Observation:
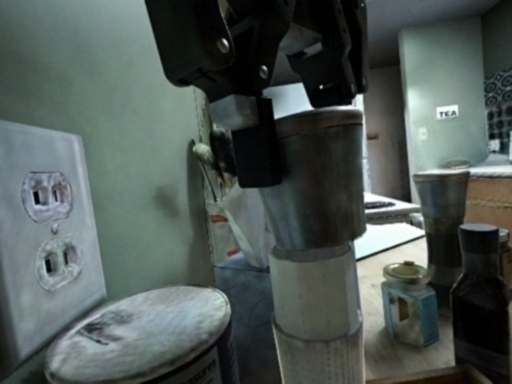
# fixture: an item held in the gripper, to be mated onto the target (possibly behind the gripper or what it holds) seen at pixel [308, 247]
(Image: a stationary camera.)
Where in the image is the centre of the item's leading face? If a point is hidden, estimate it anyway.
(319, 235)

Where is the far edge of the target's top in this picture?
(308, 237)

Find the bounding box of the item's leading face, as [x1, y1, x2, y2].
[275, 223, 367, 251]

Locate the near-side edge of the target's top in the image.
(308, 262)

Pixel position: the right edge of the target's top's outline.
(351, 245)

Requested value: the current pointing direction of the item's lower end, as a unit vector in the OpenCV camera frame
[0.21, 0.98, 0.05]

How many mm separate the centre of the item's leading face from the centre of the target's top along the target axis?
4.6 mm

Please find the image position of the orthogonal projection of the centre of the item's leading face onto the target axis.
(307, 239)

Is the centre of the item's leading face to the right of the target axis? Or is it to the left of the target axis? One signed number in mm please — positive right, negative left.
6.3

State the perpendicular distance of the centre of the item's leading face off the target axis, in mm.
8.5

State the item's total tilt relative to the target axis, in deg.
5
